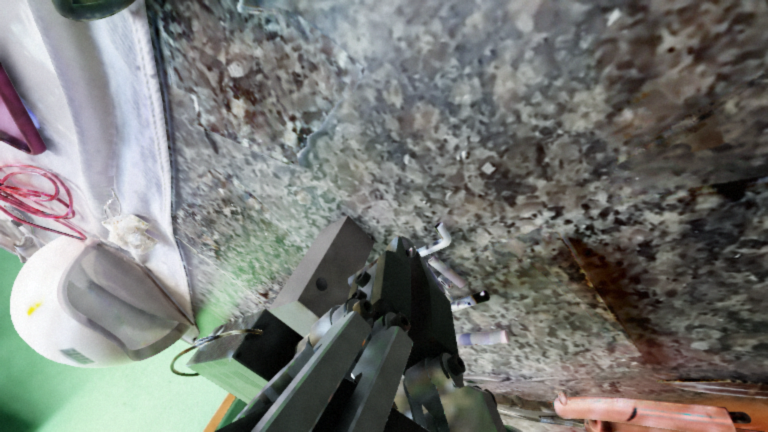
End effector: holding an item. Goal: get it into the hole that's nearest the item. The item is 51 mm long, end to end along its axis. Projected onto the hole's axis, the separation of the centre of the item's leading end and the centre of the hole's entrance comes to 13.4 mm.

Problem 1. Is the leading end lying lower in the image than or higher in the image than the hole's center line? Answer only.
lower
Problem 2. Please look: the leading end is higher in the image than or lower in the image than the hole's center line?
lower
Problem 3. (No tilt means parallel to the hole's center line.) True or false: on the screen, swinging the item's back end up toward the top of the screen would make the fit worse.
True
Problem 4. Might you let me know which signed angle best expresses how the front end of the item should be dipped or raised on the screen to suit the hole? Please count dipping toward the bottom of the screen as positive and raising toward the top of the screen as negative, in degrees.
-10°
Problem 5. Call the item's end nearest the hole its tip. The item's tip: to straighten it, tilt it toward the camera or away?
Toward, by 2°.
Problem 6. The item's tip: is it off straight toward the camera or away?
Away, by 2°.
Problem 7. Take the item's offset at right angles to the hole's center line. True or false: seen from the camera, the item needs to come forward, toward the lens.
True
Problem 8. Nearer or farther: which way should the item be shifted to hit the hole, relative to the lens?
Nearer
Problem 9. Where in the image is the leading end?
[352, 282]
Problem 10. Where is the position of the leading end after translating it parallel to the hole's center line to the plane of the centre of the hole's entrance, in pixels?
[338, 287]
